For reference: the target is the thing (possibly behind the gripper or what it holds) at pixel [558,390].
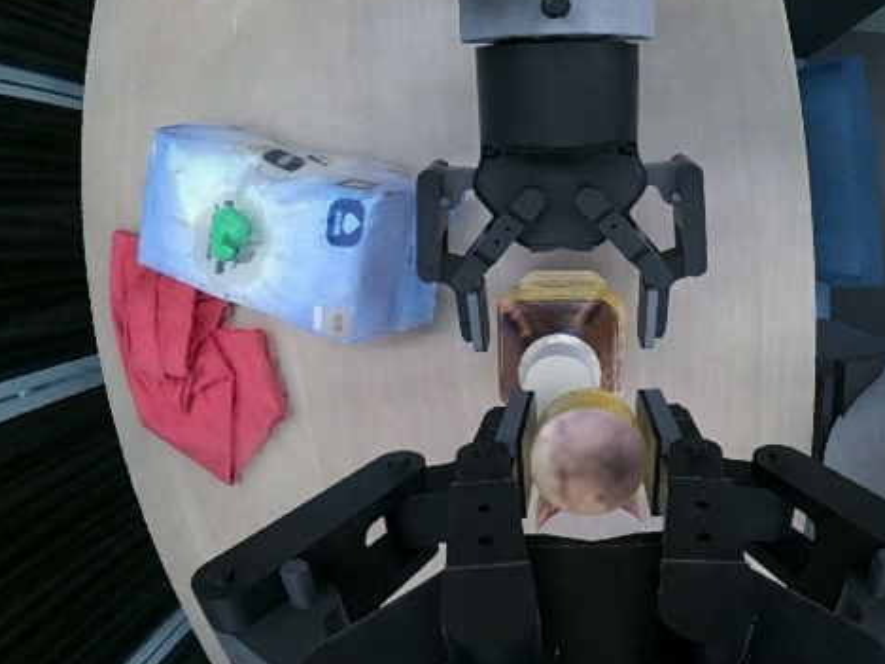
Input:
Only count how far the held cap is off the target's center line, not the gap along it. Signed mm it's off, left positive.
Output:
-9 mm
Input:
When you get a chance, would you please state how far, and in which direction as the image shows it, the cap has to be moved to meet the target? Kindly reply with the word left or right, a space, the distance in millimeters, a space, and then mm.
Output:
left 9 mm
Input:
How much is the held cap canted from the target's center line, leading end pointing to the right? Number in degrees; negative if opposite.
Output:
1
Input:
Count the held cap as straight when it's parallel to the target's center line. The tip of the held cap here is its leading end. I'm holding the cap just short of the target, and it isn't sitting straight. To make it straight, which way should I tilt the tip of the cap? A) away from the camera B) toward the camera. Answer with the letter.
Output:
B
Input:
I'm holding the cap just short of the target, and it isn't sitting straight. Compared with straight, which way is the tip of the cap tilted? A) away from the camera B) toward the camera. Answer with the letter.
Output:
A
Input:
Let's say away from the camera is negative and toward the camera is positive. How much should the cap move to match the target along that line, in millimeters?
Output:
+8 mm
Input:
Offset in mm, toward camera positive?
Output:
-8 mm
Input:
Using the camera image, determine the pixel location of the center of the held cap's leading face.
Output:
[587, 439]
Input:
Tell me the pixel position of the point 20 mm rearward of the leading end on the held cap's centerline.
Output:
[588, 461]
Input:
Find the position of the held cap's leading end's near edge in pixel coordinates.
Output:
[585, 388]
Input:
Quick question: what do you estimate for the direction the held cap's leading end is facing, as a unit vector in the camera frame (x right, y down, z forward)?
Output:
[0.02, -0.06, 1.00]
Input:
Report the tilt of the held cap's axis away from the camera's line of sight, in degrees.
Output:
17°
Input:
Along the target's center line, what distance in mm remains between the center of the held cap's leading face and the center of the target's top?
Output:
27 mm
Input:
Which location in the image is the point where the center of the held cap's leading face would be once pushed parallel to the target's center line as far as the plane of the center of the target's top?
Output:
[584, 410]
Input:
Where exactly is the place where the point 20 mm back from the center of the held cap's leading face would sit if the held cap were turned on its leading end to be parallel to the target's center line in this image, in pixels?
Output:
[590, 467]
